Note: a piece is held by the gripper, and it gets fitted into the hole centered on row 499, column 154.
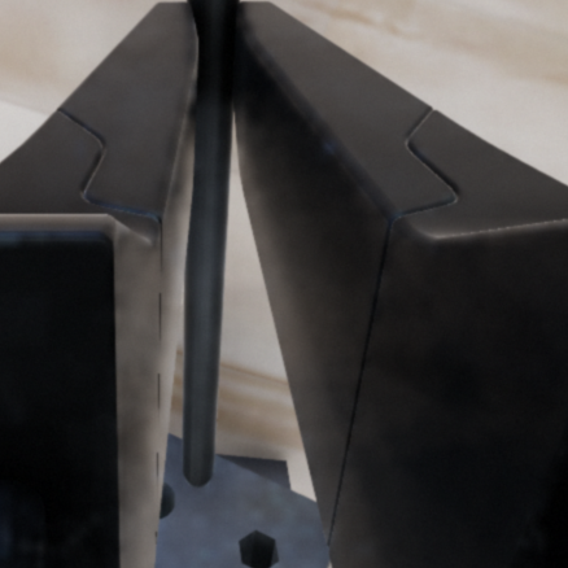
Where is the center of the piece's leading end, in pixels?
(197, 481)
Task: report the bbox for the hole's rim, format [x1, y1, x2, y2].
[134, 479, 175, 519]
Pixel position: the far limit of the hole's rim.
(156, 479)
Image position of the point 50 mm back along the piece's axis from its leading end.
(205, 213)
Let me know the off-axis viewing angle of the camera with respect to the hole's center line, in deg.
28°
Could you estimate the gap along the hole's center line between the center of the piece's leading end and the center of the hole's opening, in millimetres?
6.9 mm
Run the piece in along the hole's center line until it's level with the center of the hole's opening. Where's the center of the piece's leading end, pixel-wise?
(196, 503)
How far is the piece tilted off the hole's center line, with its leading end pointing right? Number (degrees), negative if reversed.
1
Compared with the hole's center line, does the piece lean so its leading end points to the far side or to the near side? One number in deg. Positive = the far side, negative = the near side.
-11
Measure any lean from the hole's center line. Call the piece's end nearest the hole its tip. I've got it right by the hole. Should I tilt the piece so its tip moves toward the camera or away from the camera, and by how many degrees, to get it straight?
Tip away from the camera, 11°
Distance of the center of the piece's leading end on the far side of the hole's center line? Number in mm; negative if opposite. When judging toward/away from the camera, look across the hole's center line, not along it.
-0.3
